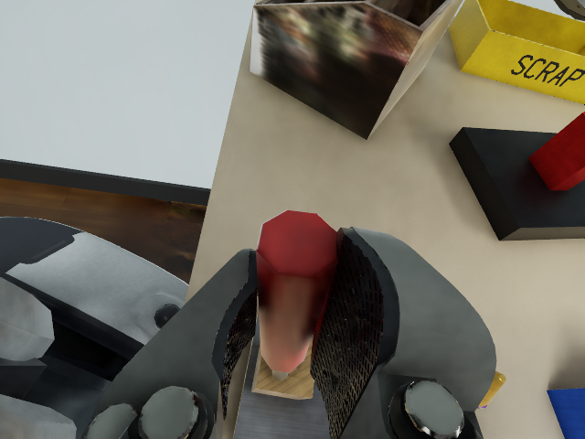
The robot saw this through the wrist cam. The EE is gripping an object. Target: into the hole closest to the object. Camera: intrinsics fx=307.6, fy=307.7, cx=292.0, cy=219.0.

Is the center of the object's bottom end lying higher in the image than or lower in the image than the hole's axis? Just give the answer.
lower
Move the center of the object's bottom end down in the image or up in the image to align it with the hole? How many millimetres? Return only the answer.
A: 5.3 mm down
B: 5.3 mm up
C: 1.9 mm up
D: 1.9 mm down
B
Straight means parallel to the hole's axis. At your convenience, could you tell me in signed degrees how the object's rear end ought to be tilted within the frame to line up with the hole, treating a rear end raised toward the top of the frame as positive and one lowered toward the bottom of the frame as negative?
-7°
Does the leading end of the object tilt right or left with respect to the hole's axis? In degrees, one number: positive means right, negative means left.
7
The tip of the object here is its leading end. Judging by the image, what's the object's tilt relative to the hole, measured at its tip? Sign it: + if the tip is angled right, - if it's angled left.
7°
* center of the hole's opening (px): [288, 361]
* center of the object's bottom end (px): [280, 372]
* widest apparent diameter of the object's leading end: 18 px
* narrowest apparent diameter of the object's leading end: 16 px
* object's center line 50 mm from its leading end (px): [284, 341]
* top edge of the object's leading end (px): [280, 363]
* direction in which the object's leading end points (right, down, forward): [-0.07, 0.63, 0.77]
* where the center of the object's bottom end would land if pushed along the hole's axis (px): [279, 372]
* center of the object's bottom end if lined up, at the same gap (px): [289, 361]
